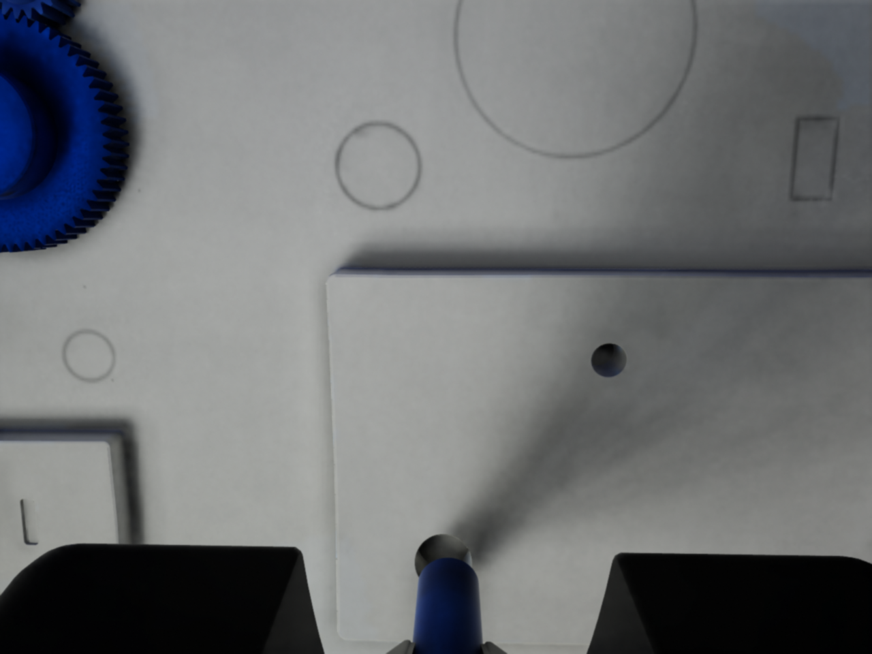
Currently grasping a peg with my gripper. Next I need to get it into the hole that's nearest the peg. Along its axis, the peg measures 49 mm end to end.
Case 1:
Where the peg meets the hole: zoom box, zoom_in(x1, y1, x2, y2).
zoom_in(310, 434, 530, 654)
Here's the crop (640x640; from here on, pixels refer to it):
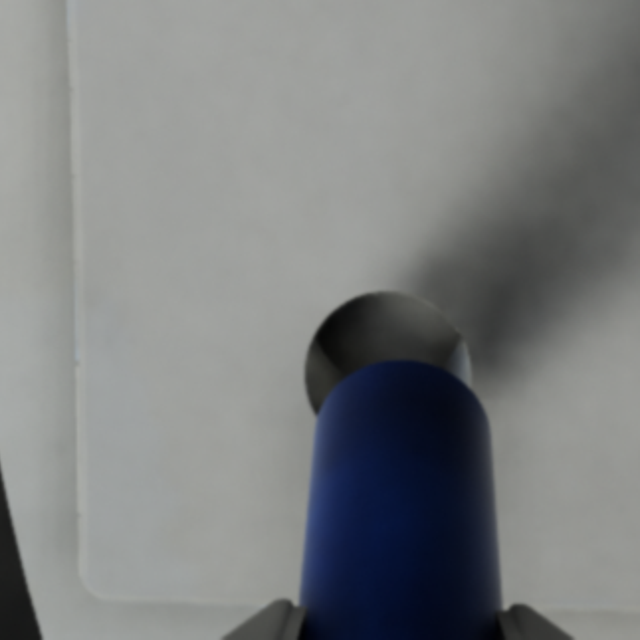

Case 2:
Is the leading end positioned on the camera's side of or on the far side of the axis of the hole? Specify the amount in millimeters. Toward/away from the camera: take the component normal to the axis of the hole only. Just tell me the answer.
Far side, 0.2 mm

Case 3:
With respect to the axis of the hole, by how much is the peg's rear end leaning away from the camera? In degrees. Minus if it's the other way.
0

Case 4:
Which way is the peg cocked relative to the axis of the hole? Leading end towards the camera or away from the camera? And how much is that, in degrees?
0°

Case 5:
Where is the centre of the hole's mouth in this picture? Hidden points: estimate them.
(384, 375)

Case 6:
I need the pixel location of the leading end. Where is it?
(402, 436)

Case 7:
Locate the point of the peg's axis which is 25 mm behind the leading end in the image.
(401, 609)

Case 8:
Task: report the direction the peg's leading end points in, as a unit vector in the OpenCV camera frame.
[0.02, -0.16, 0.99]

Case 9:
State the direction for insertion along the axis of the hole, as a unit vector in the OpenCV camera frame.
[0.03, -0.17, 0.99]

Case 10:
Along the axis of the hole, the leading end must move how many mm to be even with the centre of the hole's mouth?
10.2 mm

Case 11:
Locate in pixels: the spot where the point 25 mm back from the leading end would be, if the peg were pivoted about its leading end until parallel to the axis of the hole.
(399, 611)
